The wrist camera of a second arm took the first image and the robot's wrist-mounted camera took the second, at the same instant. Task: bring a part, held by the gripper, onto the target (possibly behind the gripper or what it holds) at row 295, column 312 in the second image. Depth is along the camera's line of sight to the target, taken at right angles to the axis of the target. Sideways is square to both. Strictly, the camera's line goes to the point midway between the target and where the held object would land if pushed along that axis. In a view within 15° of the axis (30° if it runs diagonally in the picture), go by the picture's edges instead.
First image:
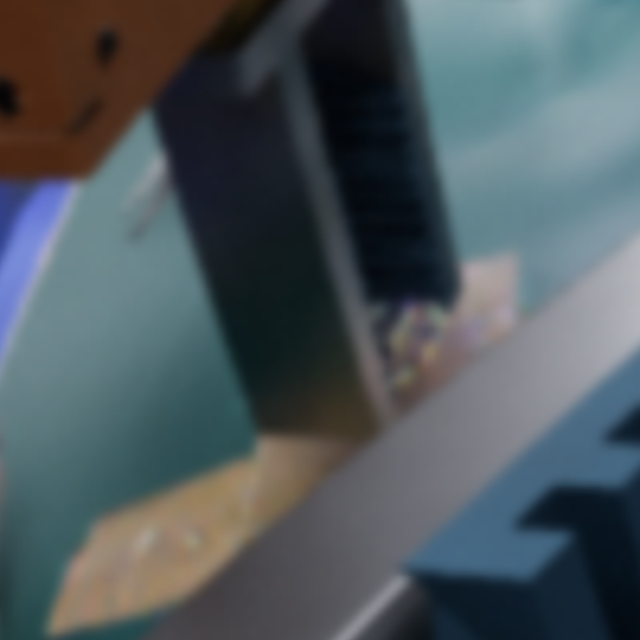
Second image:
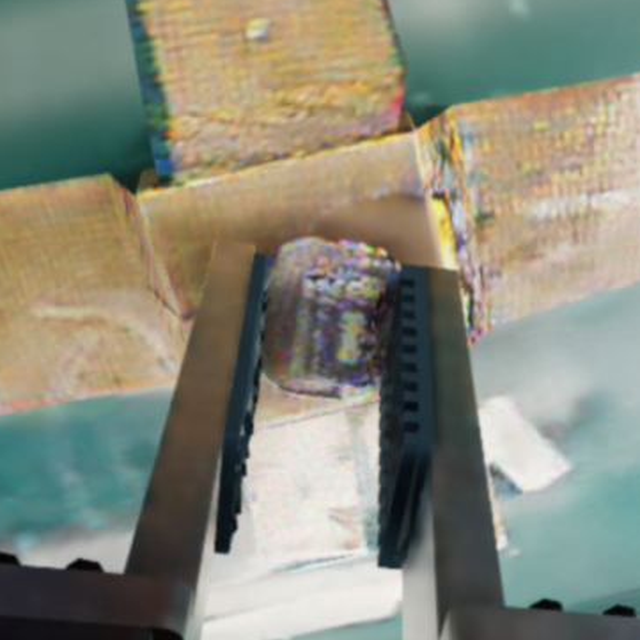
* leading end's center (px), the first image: x=360, y=351
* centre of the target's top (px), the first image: x=381, y=413
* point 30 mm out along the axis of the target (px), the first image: x=313, y=247
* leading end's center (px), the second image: x=330, y=320
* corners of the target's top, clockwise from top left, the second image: x=130, y=192, x=418, y=126, x=470, y=384, x=218, y=444
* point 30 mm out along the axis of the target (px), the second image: x=321, y=388
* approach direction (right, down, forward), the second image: [-0.14, -0.49, 0.86]
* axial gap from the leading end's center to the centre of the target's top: 10.0 mm
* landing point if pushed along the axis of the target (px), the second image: x=326, y=292
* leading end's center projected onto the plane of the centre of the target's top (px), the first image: x=383, y=405

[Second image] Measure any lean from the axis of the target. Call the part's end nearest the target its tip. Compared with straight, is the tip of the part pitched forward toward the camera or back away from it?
The tip is pitched forward toward the camera.

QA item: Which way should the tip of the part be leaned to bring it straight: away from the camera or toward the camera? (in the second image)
The tip should be leaned 2.3° away from the camera.

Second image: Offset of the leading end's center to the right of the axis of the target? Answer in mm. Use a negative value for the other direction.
+2.4

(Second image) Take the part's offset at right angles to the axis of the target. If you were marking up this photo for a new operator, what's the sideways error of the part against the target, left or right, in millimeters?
Right, 2.4 mm

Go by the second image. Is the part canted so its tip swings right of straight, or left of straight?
Right

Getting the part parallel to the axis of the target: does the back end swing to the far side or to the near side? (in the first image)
far side
